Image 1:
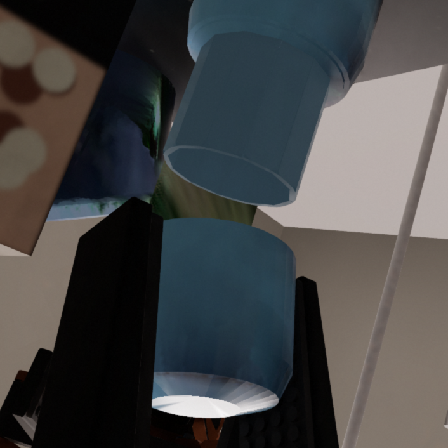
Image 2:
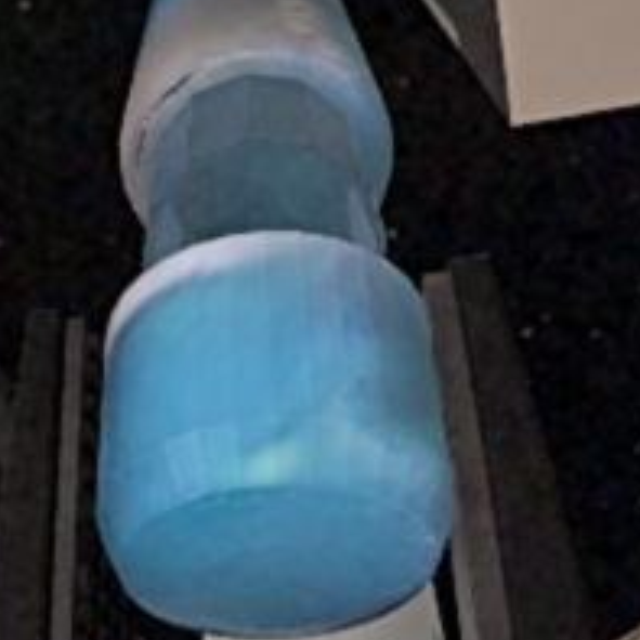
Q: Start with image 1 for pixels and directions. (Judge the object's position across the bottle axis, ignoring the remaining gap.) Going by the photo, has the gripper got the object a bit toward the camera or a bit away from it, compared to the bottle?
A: A bit toward the camera, 1.8 mm.
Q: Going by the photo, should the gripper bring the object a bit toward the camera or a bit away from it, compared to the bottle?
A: A bit away from the camera, 1.8 mm.
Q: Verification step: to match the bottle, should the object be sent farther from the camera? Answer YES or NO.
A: YES
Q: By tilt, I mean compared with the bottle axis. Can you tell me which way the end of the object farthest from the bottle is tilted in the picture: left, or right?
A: Right
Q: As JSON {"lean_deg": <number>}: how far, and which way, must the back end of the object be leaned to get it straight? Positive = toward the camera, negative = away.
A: {"lean_deg": -15}
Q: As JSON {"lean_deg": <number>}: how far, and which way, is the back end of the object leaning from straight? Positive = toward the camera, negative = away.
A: {"lean_deg": 15}
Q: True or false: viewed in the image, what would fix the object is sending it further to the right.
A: False
